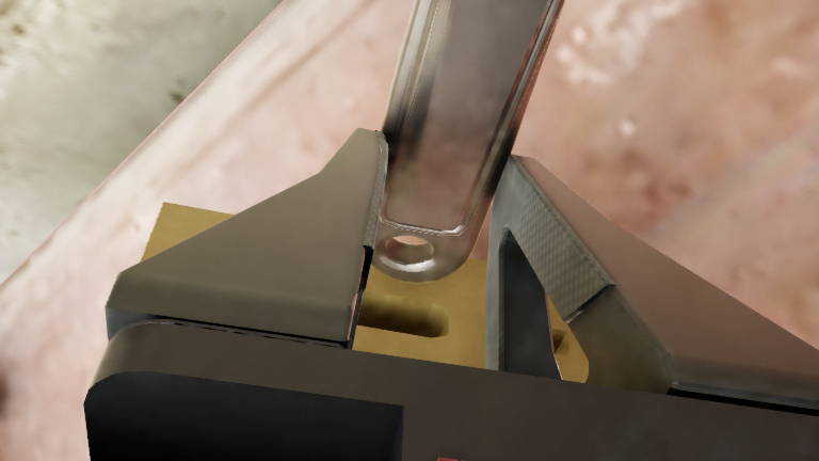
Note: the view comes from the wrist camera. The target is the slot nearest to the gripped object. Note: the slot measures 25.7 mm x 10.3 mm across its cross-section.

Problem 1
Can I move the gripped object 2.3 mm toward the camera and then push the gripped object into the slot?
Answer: Not yet. Swing the gripped object's back end 9° away from the camera, pivoting on its leading end. Then make that move, and guide it straight in.

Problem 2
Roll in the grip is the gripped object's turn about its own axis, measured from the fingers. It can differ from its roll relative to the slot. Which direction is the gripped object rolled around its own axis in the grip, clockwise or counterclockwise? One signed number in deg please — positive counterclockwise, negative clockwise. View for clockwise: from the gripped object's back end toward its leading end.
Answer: -2
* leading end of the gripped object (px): [405, 272]
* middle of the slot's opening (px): [393, 313]
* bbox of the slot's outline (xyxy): [334, 289, 448, 337]
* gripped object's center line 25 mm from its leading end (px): [427, 201]
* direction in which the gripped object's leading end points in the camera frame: [-0.18, 0.59, 0.79]
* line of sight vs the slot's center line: 41°
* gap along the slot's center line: 11.2 mm
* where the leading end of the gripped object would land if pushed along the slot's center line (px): [395, 305]
